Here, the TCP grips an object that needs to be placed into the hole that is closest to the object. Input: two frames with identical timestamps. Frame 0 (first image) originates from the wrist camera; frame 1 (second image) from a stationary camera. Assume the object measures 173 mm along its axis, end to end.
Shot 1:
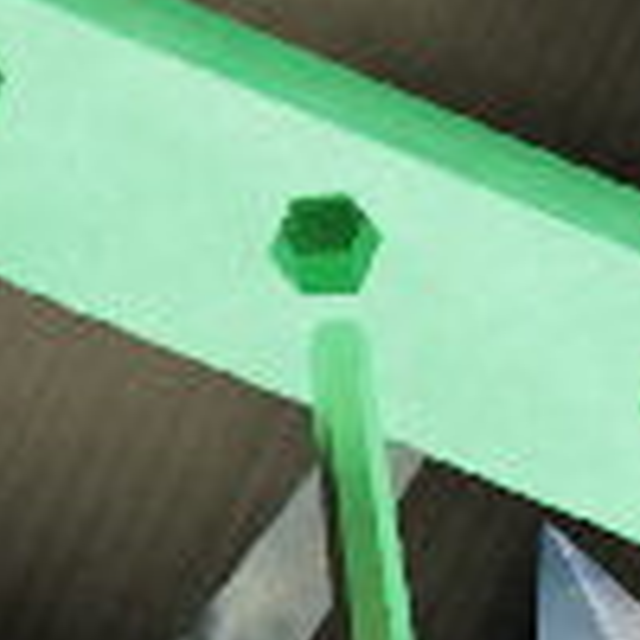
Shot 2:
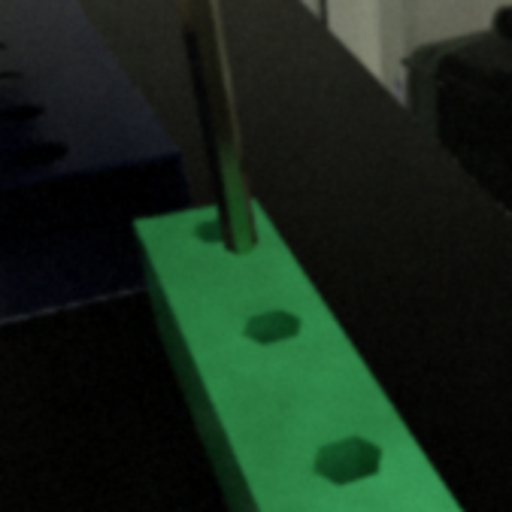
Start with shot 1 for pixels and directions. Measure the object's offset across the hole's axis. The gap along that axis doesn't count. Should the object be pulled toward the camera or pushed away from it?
pulled
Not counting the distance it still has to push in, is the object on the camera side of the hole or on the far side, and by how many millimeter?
On the far side, 3.4 mm.
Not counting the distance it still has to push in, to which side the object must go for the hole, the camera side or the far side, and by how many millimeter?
To the camera side, 3.4 mm.
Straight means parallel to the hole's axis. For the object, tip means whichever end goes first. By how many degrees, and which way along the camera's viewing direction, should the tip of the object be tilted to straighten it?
2° toward the camera
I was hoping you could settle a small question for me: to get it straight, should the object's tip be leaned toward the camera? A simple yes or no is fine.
Yes
